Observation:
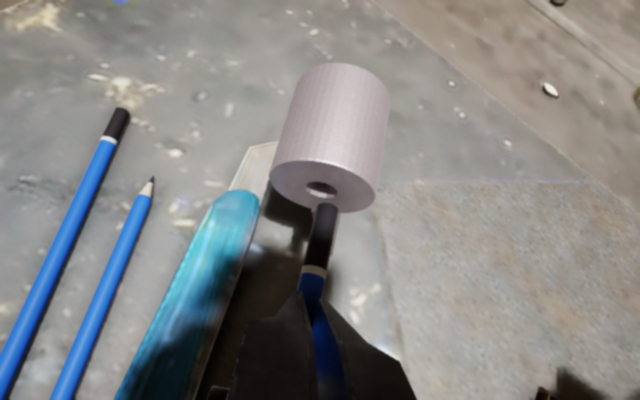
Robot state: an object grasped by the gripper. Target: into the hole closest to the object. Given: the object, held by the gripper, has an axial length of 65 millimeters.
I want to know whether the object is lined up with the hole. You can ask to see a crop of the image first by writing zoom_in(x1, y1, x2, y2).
zoom_in(260, 140, 420, 300)
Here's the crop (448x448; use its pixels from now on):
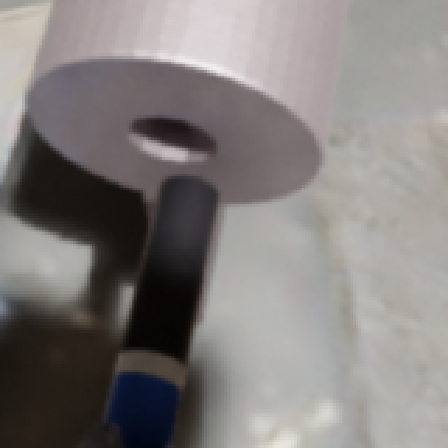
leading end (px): (191, 183)
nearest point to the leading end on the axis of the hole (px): (167, 160)
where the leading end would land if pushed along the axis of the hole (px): (196, 164)

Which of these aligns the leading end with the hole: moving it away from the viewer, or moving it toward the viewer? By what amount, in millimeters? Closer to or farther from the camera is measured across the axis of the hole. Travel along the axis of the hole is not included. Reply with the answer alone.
4.9 mm toward

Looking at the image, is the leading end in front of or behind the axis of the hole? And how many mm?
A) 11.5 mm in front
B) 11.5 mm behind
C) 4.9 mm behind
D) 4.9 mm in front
C

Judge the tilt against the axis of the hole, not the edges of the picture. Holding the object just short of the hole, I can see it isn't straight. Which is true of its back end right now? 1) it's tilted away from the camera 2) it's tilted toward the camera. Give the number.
2
